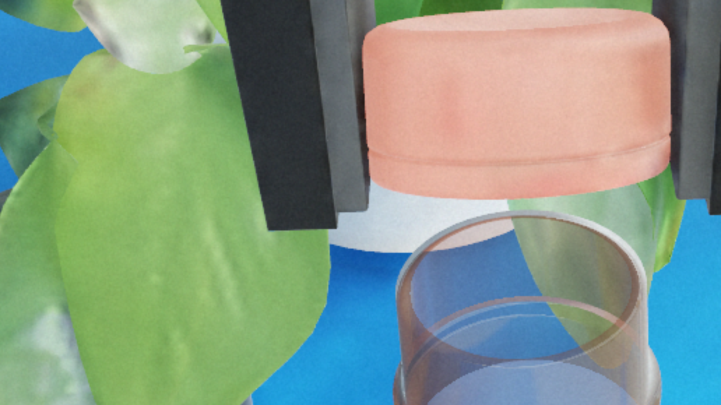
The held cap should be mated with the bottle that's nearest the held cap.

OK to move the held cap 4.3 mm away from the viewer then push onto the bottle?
No. That move goes the wrong way. Tilt the held cap's top 25° toward the viewer, pivoting on its lower end. Move the held cap 4.3 mm toward the viewer. Then slide it straight on.
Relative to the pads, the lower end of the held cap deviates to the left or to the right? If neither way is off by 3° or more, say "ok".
ok
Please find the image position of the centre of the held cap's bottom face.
(518, 171)
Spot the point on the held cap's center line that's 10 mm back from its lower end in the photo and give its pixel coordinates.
(514, 70)
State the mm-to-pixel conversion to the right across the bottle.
9.9
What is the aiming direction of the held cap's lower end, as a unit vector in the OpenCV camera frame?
[0.05, 0.97, 0.22]
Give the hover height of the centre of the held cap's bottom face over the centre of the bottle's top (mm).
10.9
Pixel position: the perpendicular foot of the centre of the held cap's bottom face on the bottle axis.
(515, 197)
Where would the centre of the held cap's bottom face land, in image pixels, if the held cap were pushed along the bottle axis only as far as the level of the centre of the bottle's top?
(522, 257)
